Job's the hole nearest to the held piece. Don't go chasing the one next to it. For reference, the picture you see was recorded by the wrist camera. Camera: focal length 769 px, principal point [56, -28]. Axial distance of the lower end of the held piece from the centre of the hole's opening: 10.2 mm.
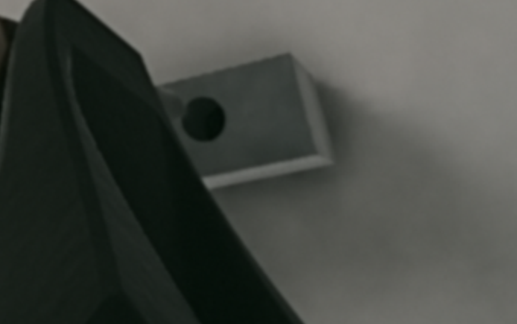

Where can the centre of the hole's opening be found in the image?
[203, 119]

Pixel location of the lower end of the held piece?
[182, 110]

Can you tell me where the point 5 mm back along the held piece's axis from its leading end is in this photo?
[169, 106]

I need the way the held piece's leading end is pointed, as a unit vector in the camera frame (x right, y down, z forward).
[0.61, 0.27, 0.75]

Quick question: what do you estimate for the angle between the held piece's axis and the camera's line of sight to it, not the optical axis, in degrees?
30

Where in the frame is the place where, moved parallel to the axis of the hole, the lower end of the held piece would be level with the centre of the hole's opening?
[196, 115]

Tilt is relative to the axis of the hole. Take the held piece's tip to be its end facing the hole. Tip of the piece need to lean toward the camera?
No

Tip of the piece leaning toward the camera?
Yes

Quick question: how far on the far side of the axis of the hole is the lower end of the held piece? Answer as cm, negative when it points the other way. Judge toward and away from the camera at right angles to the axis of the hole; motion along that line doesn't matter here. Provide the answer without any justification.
0.16
